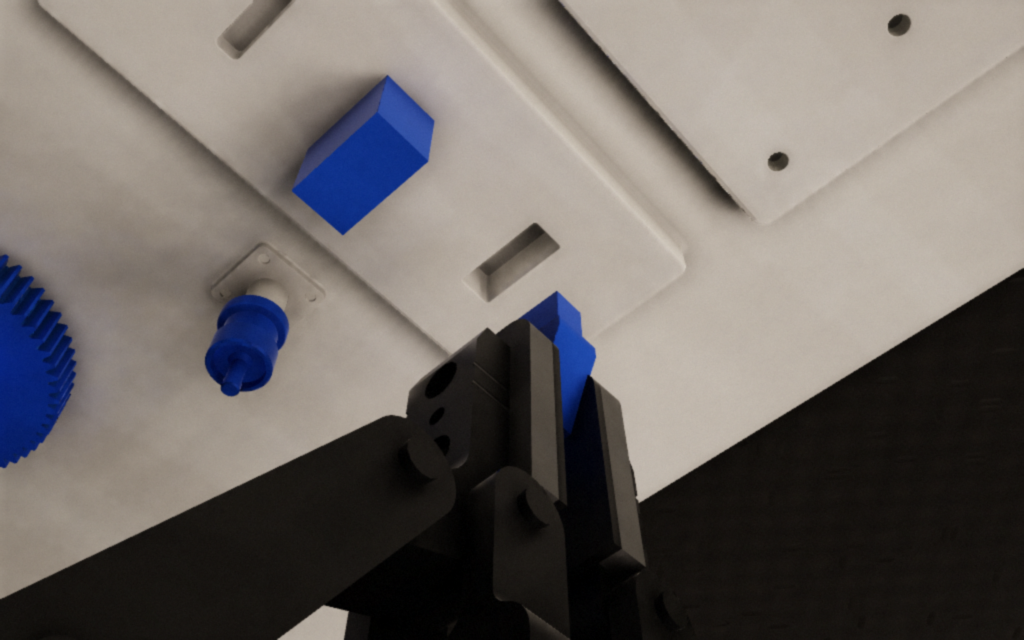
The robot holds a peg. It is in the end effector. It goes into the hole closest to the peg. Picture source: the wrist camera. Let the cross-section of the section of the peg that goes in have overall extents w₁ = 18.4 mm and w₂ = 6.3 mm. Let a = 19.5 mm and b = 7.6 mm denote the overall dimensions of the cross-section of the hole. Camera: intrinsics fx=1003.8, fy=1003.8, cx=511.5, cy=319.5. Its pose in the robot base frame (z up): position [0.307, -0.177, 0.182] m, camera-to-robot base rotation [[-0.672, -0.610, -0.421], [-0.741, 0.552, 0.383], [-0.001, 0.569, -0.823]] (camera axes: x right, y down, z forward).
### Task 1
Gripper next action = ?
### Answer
Move the peg 3.2 mm left and 2.0 mm to the far side. Then guide it straight in.

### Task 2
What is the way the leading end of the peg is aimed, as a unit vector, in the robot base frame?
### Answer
[0.01, -0.02, -1.00]

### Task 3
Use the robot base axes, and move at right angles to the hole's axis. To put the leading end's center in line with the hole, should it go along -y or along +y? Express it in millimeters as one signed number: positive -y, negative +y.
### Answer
-3.7

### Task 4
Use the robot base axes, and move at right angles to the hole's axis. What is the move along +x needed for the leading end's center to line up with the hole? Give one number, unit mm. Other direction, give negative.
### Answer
0.6

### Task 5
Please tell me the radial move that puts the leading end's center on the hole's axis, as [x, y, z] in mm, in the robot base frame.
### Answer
[0.6, 3.7, 0.0]
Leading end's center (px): [528, 331]
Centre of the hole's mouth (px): [510, 263]
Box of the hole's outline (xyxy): [461, 221, 560, 303]
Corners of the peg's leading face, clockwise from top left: [477, 348], [556, 290], [580, 313], [501, 369]
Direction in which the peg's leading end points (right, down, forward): [0.01, -0.58, 0.81]
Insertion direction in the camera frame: [0.00, -0.57, 0.82]
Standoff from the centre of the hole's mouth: 25.6 mm
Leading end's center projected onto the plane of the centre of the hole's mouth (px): [526, 255]
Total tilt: 1 degree
